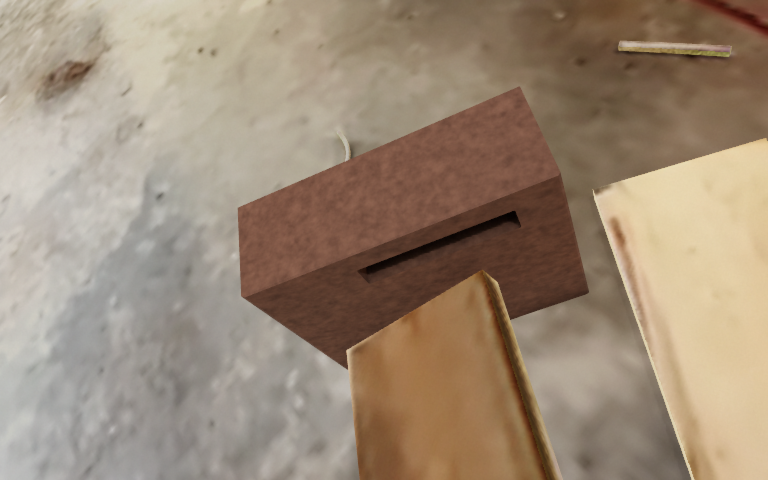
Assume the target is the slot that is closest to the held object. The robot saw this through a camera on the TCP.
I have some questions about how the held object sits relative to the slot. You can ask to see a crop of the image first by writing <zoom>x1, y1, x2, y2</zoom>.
<zoom>210, 120, 570, 480</zoom>
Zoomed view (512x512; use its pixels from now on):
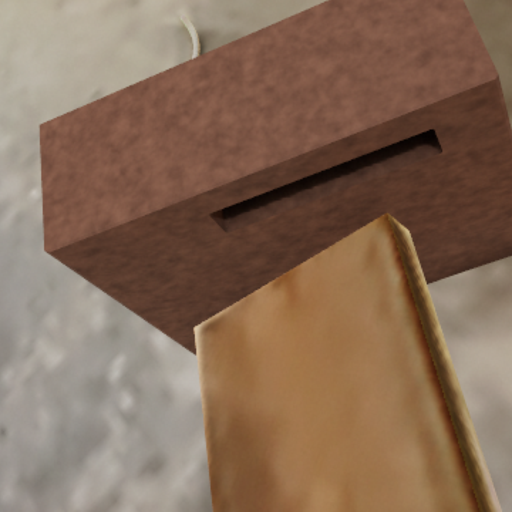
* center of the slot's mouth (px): (324, 183)
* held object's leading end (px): (296, 279)
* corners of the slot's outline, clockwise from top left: (208, 214), (433, 128), (443, 152), (226, 233)
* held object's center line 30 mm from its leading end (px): (326, 429)
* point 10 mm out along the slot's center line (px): (336, 227)
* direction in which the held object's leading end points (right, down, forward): [-0.12, -0.69, 0.71]
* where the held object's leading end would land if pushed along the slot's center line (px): (277, 200)
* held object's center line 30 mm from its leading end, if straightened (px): (334, 442)
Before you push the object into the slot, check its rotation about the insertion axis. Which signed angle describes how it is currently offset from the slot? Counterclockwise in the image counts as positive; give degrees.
+16.2°
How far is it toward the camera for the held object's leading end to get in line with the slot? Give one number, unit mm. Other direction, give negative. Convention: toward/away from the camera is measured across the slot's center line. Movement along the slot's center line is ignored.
1.6
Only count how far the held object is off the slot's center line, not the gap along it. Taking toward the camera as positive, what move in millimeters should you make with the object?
1.6 mm
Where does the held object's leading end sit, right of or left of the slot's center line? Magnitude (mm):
left, 9.7 mm
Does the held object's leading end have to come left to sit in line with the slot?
no
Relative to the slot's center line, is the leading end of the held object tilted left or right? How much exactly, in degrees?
right, 1.0°
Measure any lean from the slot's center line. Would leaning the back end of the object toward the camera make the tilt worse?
Yes
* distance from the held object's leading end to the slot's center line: 9.8 mm
